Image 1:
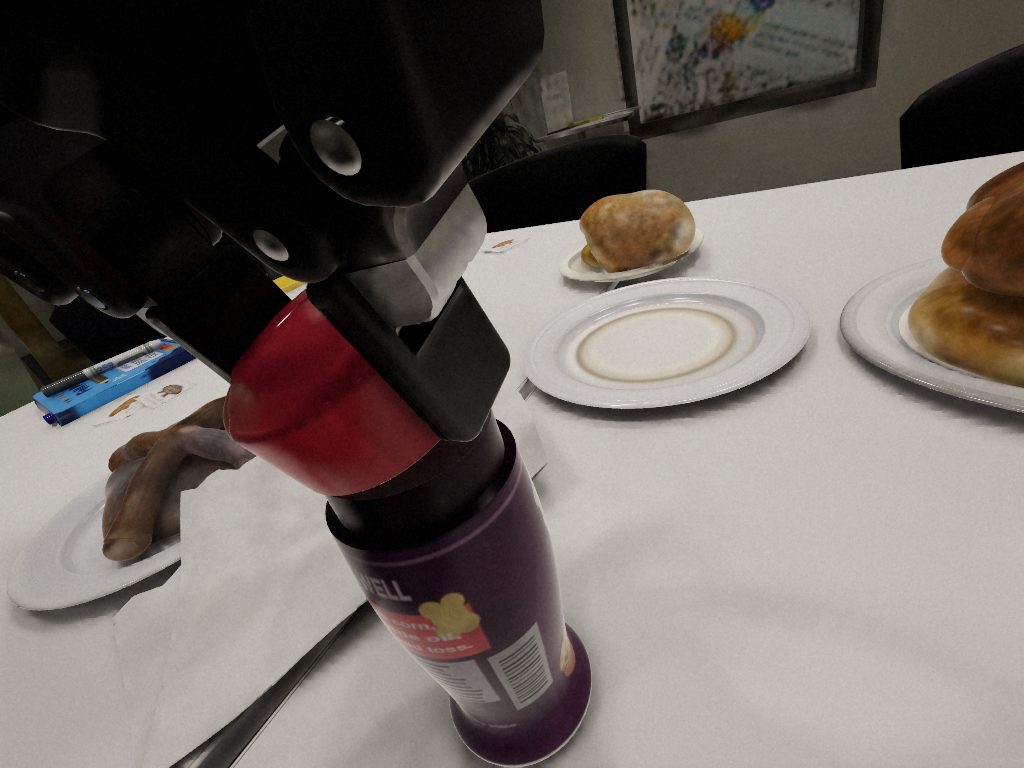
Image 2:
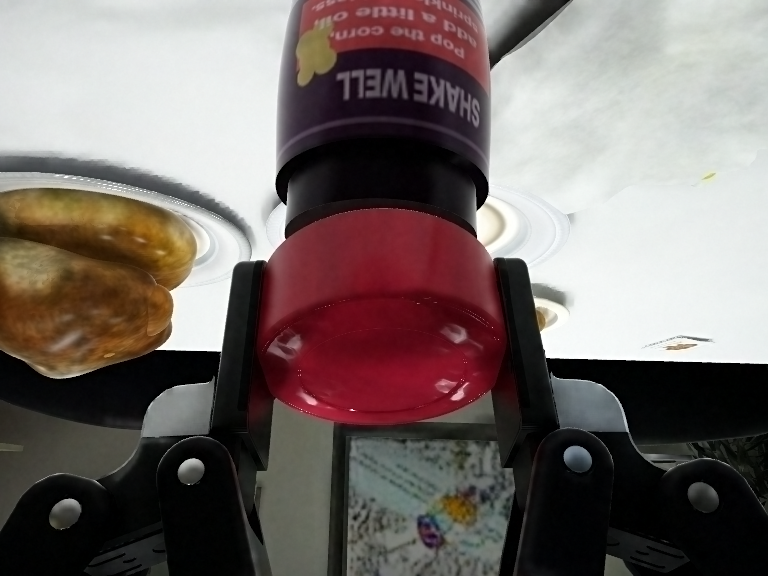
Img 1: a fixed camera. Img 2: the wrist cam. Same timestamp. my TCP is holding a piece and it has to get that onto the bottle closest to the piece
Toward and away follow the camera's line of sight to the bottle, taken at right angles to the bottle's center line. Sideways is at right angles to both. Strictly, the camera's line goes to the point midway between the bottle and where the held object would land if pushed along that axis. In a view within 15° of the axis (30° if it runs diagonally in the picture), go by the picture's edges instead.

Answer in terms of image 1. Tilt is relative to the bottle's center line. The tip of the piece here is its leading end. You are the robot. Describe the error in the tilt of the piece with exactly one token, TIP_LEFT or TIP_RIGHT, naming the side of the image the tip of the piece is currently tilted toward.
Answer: TIP_RIGHT

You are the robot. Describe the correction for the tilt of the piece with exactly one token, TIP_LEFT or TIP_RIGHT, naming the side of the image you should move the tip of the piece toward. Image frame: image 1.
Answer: TIP_LEFT

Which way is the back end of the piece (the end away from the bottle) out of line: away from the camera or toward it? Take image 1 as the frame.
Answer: Toward it

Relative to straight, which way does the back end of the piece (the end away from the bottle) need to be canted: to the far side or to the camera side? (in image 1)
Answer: Far side
